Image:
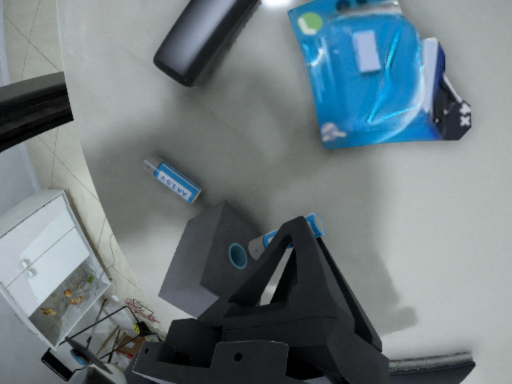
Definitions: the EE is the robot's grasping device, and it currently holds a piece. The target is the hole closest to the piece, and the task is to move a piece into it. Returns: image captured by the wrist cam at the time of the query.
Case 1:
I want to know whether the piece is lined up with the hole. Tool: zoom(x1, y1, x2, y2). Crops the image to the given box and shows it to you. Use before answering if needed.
zoom(170, 210, 270, 310)
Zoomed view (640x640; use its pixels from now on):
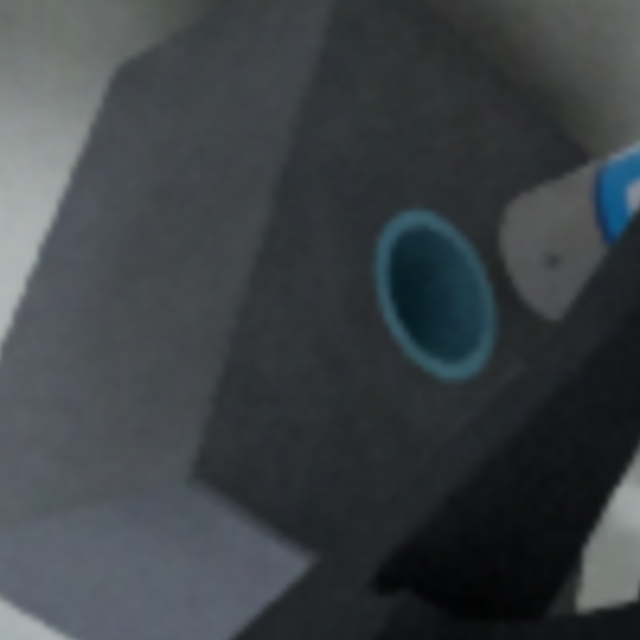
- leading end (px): (534, 262)
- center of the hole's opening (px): (437, 294)
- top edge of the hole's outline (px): (411, 226)
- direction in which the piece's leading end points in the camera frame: [-0.76, 0.42, 0.49]
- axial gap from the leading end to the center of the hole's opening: 0.006 m
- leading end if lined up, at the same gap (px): (483, 276)
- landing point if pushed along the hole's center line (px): (490, 279)

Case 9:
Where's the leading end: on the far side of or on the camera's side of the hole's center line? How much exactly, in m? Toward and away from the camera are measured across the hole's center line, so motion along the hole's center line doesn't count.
far side, 0.009 m

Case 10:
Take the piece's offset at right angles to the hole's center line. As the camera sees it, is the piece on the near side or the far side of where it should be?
the far side

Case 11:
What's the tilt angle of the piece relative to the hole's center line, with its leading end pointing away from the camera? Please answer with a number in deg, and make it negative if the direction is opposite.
1
